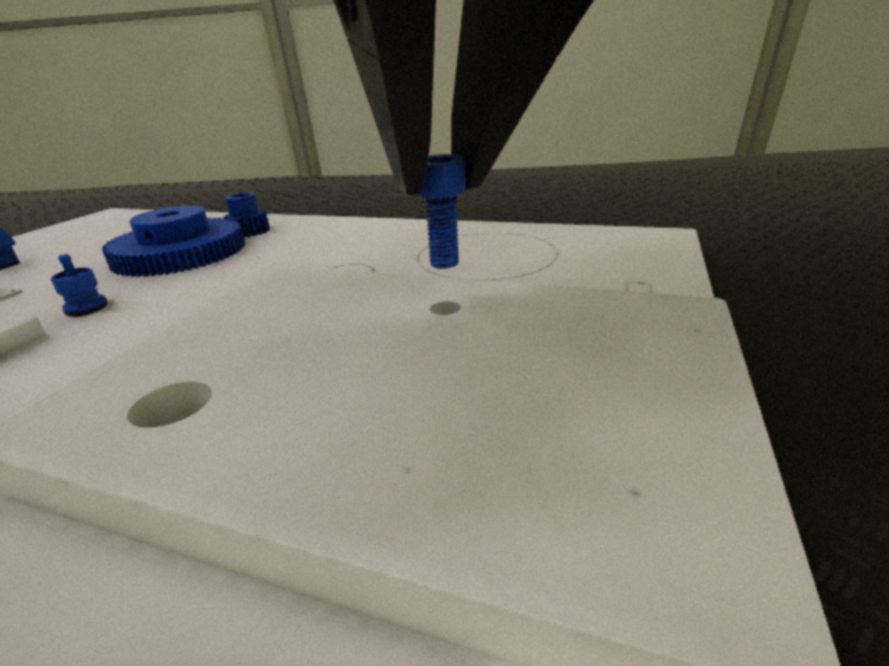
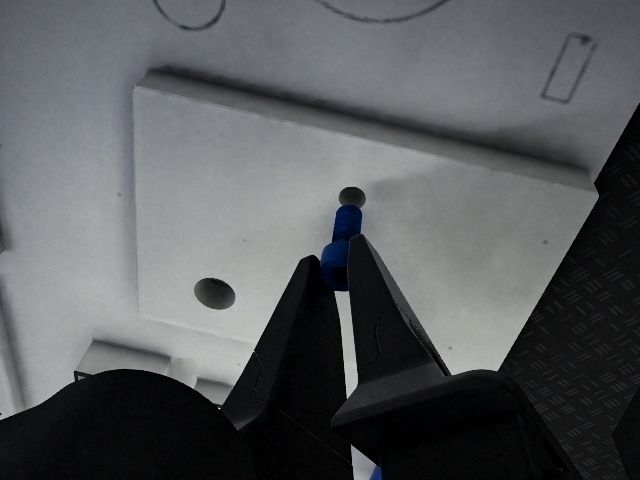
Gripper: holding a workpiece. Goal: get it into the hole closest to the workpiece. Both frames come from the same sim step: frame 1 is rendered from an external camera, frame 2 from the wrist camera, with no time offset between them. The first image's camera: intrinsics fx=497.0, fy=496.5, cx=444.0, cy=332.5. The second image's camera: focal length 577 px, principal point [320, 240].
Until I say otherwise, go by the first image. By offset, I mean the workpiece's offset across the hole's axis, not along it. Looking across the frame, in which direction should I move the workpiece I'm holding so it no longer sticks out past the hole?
To the left.

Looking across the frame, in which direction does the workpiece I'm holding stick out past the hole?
To the right.

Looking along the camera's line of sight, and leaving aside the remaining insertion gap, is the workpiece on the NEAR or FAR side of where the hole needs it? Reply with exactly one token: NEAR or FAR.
FAR

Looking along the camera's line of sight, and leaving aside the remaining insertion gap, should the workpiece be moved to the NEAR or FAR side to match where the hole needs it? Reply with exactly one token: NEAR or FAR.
NEAR

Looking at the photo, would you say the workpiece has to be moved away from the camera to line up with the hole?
No

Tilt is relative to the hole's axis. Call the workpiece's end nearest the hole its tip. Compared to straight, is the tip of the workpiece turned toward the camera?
No

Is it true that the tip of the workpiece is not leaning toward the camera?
Yes

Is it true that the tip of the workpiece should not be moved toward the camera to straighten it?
No
